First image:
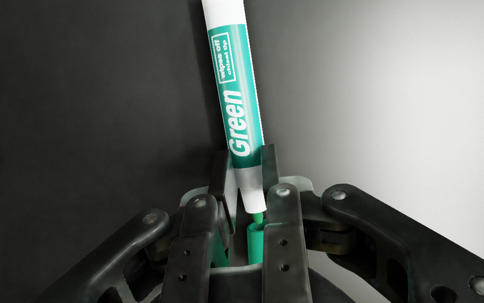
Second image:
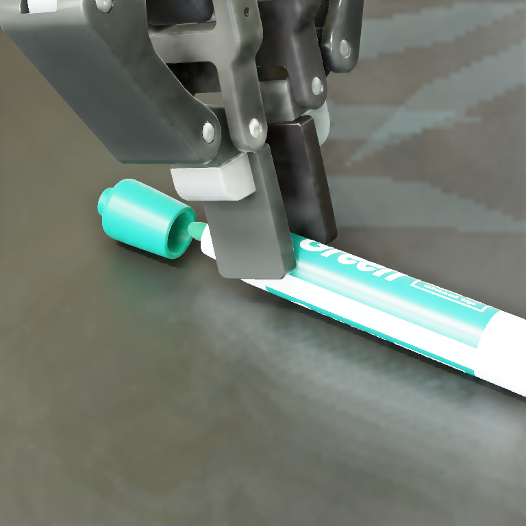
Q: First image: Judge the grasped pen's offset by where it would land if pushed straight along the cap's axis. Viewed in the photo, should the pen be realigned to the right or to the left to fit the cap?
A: Right
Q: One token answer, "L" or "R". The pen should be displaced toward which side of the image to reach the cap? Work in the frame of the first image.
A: R
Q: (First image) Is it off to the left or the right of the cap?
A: left
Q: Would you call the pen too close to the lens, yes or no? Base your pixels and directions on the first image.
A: Yes
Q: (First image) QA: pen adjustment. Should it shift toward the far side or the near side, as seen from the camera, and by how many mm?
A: Far side, 1.7 mm
